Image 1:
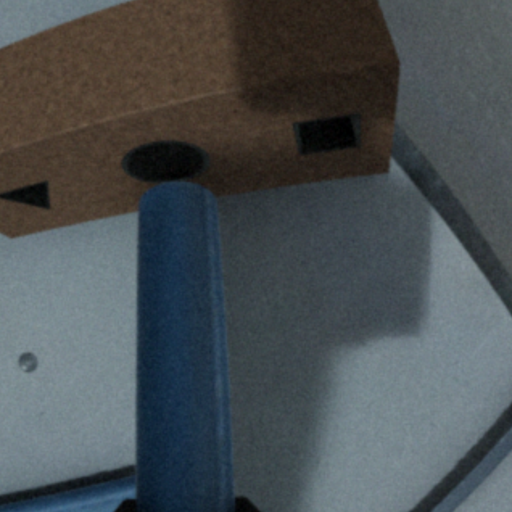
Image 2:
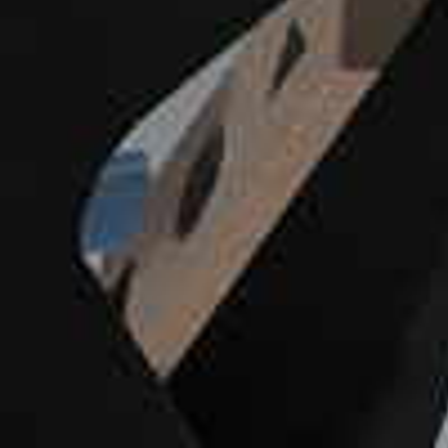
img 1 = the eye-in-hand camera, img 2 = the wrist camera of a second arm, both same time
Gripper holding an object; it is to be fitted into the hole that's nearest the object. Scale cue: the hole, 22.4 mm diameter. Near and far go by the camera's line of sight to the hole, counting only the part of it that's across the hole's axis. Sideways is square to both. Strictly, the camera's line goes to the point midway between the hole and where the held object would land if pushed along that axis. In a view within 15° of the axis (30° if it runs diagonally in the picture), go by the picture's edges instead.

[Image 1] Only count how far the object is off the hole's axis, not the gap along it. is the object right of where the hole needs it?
yes
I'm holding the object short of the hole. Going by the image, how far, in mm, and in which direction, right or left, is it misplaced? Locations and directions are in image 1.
2.7 mm, right
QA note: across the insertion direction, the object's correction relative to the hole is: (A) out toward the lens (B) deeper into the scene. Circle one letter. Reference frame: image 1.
B
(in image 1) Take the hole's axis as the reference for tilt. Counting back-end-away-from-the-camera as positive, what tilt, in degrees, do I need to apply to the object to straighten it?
12 degrees
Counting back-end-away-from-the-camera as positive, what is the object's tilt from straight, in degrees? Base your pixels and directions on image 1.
-12 degrees
